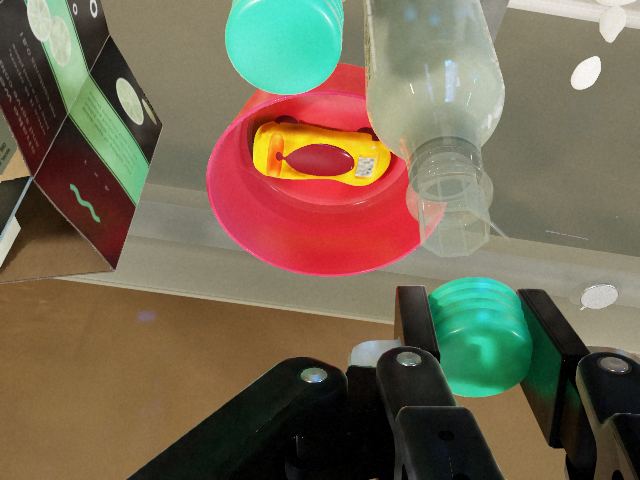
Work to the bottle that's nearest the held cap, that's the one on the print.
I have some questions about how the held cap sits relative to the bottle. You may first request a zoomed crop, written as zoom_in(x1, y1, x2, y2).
zoom_in(340, 140, 620, 420)
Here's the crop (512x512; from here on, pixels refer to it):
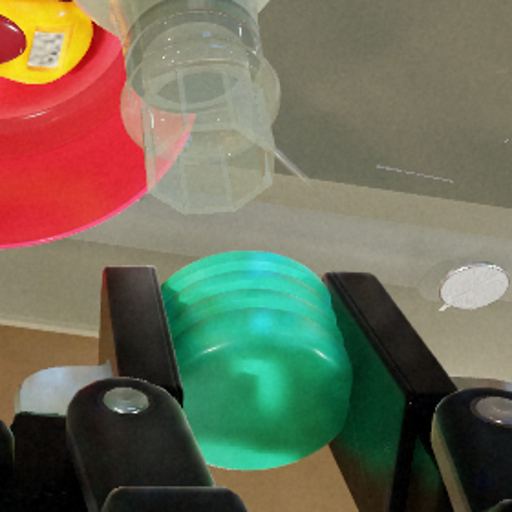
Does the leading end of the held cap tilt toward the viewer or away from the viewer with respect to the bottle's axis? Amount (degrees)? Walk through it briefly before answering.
Leading end at [237, 318]
10 mm back along its center line: [247, 370]
If it were straight, that would be at [246, 378]
The difference has a component of 6.5 px toward the viewer
At about 4.5 px/mm, that's 6.5 / 4.5 = 1.4 mm
Its back end leans asin(1.4 / 10) = 8° that way, so its leading end points away from the viewer
Answer: away, 8°
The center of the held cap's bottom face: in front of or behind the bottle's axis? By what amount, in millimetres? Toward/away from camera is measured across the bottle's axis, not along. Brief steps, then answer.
Leading end at [237, 318], bottle at [210, 170]
Gap along the axis ≈ 27.4 mm
Pushed straight on, it lands at [215, 179]
Its miss has a component of 10.5 px away from the viewer
Scale that way ≈ 4.6 px/mm
Offset = 10.5 / 4.6 = 2.3 mm
Answer: behind, 2.3 mm
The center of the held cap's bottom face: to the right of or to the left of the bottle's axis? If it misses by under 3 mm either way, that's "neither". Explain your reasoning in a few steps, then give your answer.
Leading end at [237, 318], bottle at [210, 170]
Gap along the axis ≈ 27.4 mm
Pushed straight on, it lands at [215, 179]
Its miss has a component of 3.3 px to the right
Scale that way ≈ 6.63 px/mm
Offset = 3.3 / 6.63 = 0.5 mm
Answer: neither
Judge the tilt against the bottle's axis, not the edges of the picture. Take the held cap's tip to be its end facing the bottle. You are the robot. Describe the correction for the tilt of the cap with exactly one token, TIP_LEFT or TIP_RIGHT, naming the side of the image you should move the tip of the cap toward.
TIP_RIGHT
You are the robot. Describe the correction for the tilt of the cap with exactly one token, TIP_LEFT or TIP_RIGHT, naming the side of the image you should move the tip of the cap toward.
TIP_RIGHT
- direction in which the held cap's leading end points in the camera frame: [0.05, -0.59, 0.81]
